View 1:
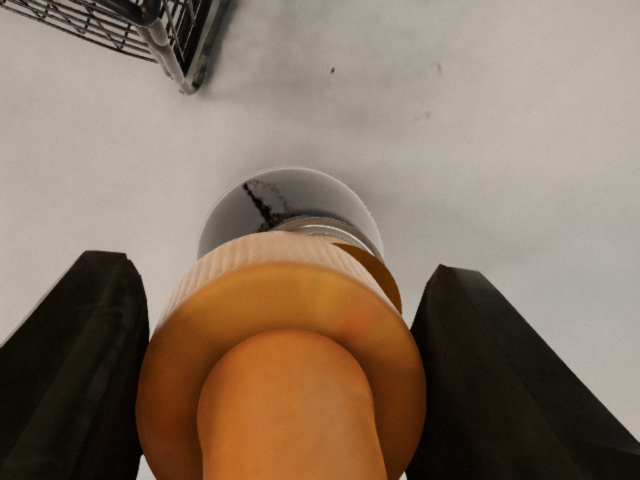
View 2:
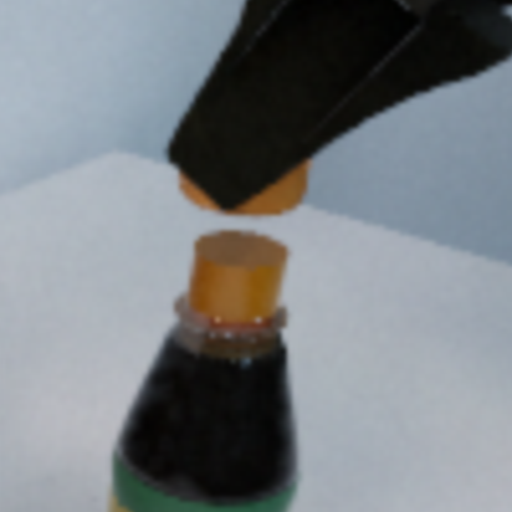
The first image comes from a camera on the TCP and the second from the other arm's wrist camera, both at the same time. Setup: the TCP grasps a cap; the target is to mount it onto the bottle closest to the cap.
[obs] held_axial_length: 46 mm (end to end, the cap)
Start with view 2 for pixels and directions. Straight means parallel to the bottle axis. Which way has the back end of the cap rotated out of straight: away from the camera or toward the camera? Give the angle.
Toward the camera, 3°
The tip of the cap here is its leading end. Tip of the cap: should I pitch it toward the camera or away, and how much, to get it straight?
Toward, 3°
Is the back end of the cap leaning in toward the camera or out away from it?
toward
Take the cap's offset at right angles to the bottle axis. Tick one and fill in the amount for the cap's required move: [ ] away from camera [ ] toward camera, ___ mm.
Away from camera, 10.9 mm
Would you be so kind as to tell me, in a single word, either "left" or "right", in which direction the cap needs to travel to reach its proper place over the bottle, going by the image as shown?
right
